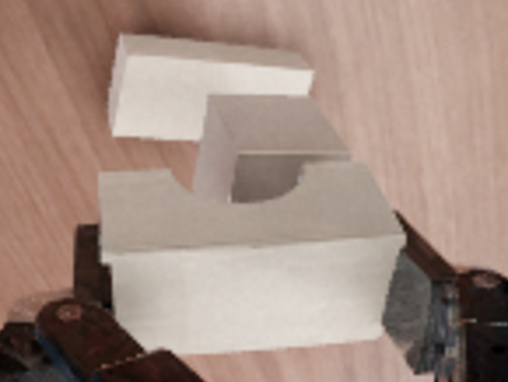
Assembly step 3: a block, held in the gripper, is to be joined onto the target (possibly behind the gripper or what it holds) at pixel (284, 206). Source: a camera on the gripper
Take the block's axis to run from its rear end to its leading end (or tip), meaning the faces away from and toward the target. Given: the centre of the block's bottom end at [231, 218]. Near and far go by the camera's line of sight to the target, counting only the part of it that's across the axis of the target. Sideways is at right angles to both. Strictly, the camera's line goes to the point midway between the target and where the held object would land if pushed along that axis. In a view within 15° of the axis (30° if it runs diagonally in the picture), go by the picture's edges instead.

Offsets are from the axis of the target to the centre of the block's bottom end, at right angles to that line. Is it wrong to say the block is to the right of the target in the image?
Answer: Yes
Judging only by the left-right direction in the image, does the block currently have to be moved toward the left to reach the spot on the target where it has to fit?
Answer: No
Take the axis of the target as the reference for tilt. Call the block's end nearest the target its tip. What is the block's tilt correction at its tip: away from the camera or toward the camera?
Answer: The tip needs 4° toward the camera.
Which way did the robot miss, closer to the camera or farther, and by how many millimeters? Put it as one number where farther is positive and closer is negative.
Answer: -6.9 mm
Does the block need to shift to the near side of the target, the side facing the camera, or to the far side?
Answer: far
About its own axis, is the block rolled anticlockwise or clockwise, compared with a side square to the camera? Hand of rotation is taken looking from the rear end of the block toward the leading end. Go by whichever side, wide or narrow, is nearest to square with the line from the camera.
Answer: Clockwise
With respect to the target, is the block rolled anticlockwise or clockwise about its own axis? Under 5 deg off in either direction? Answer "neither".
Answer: Anticlockwise
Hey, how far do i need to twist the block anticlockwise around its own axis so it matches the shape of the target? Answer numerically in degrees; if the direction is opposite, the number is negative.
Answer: -6
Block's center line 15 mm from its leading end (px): [243, 259]
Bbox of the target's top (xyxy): [216, 153, 354, 256]
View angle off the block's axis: 38 deg
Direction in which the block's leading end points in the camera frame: [-0.06, -0.51, 0.86]
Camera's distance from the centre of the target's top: 18.3 cm
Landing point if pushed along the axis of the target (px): [227, 209]
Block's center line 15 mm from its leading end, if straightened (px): [249, 260]
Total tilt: 6 deg
